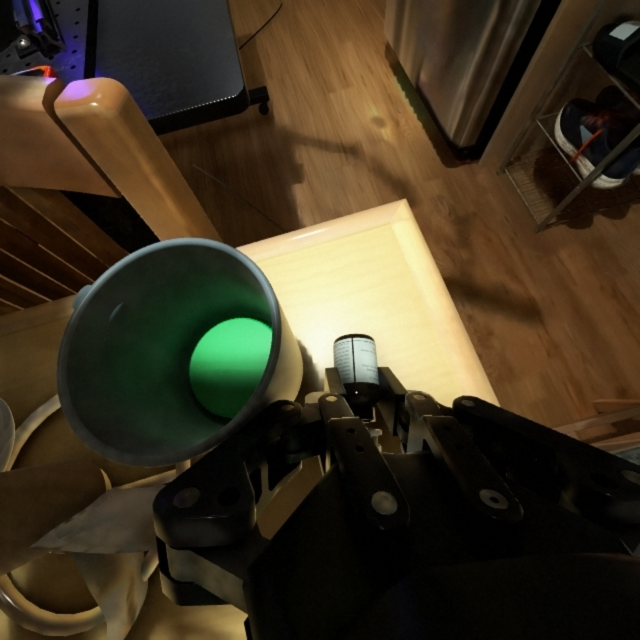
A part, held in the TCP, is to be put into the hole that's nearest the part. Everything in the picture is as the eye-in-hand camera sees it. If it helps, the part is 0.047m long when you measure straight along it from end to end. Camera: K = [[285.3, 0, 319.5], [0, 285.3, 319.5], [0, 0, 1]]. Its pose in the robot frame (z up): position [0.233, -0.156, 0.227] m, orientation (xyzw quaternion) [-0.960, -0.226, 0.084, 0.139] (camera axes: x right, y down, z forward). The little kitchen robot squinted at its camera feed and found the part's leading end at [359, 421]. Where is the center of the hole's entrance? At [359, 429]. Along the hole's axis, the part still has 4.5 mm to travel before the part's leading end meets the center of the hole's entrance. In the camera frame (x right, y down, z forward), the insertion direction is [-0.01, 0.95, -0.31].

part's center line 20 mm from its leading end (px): [356, 384]
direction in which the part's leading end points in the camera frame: [0.01, 0.90, -0.44]
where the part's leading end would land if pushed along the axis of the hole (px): [359, 429]
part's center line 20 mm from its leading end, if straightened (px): [358, 383]
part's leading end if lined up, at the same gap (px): [359, 420]

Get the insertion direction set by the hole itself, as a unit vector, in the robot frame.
[0.45, -0.89, 0.01]

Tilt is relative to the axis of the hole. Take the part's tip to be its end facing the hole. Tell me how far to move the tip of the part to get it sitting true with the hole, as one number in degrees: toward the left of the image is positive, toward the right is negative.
2°

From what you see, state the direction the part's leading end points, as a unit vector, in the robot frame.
[0.48, -0.87, 0.14]

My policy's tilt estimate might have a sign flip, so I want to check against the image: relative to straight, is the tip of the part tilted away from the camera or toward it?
The tip is tilted toward the camera.

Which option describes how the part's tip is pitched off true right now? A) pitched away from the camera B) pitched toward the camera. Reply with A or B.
B
